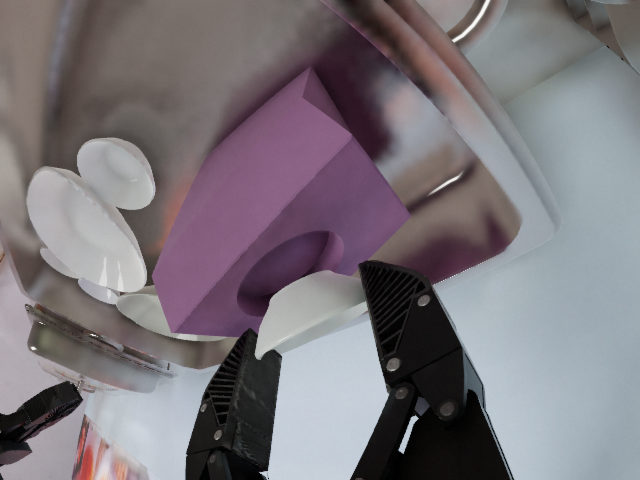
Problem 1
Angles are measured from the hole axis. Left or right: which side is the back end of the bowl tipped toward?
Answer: Left
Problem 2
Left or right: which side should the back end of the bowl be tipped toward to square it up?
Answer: Right
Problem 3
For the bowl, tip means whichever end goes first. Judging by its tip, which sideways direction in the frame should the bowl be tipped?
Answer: Left
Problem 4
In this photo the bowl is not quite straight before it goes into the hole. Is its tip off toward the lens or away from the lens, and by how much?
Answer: Toward the lens, 13°
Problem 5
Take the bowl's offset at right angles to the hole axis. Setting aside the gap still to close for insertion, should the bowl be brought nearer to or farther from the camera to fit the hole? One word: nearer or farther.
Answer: nearer
